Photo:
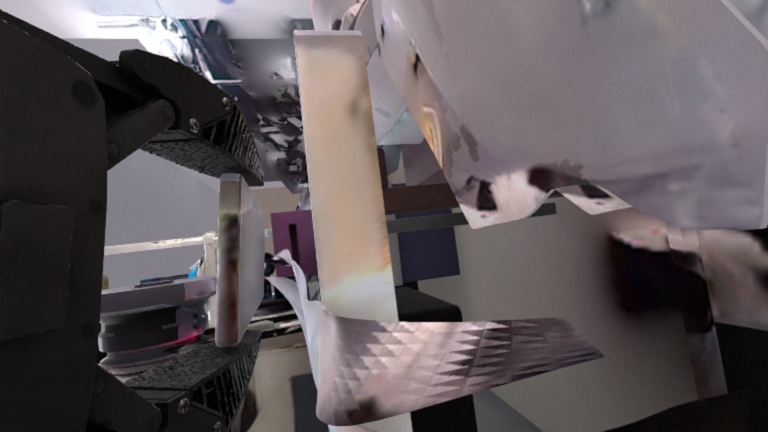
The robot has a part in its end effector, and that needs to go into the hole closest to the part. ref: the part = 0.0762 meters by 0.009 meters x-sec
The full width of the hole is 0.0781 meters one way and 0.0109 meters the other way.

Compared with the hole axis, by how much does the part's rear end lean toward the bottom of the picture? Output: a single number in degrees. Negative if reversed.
0
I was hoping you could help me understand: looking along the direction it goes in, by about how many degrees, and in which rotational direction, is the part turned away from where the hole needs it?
6° clockwise
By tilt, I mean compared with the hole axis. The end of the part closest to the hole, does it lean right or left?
It leans left.
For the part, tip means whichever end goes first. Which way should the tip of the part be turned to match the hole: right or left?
Right
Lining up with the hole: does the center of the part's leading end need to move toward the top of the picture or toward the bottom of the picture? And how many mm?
Up, 6.7 mm
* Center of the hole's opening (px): (294, 250)
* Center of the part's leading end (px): (259, 255)
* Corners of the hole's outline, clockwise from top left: (288, 224), (295, 223), (300, 276), (293, 277)
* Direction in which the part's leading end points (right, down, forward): [-0.27, 0.10, 0.96]
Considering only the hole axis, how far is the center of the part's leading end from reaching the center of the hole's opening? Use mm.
Unclear from nearly end-on: roughly 166 to 219 mm. A look from the side would settle it.
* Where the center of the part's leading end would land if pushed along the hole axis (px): (280, 254)
